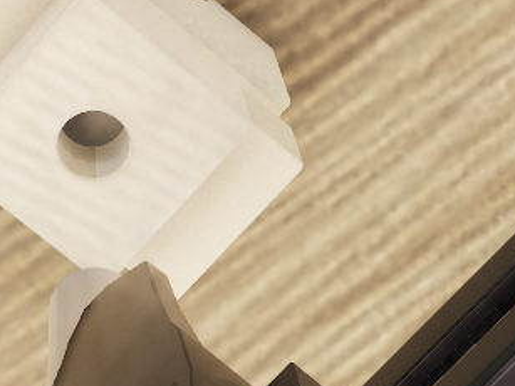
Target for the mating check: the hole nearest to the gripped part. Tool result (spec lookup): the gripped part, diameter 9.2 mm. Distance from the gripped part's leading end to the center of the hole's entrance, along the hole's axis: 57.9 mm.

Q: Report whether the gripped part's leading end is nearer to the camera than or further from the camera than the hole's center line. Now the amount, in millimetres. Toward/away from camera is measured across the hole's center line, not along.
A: Nearer, 5 mm
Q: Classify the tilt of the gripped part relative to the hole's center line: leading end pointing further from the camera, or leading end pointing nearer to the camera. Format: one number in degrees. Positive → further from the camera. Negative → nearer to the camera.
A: 0
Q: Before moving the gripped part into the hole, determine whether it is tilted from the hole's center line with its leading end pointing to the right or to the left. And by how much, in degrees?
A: Left, 1°
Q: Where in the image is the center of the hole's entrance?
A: [93, 146]
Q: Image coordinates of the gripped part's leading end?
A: [95, 308]
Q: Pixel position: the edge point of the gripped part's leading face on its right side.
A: [141, 307]
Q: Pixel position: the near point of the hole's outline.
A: [92, 111]
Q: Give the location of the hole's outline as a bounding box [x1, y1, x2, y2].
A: [56, 112, 130, 180]
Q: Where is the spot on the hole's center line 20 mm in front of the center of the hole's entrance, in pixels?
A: [94, 205]
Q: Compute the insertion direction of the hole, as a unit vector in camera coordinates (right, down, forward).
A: [0.03, -0.24, 0.97]
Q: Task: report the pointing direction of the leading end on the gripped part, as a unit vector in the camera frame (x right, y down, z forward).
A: [0.02, -0.24, 0.97]
